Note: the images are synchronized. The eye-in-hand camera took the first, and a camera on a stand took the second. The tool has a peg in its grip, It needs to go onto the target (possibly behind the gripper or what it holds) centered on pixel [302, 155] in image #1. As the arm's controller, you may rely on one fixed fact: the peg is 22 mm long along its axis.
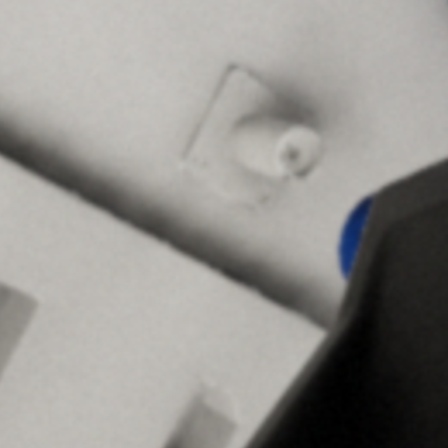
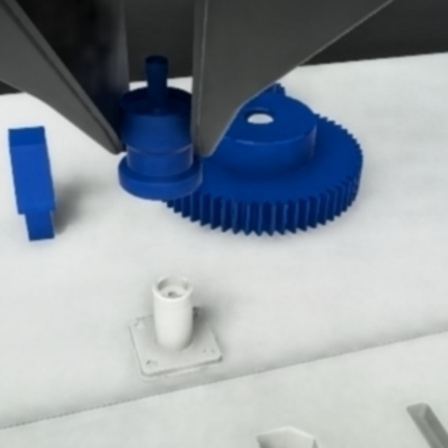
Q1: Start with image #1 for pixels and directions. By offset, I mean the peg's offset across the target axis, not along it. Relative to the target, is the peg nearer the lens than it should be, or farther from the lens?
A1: Nearer

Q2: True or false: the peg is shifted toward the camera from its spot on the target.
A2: True

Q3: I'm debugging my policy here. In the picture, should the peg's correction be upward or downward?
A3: Upward

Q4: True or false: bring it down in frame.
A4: False
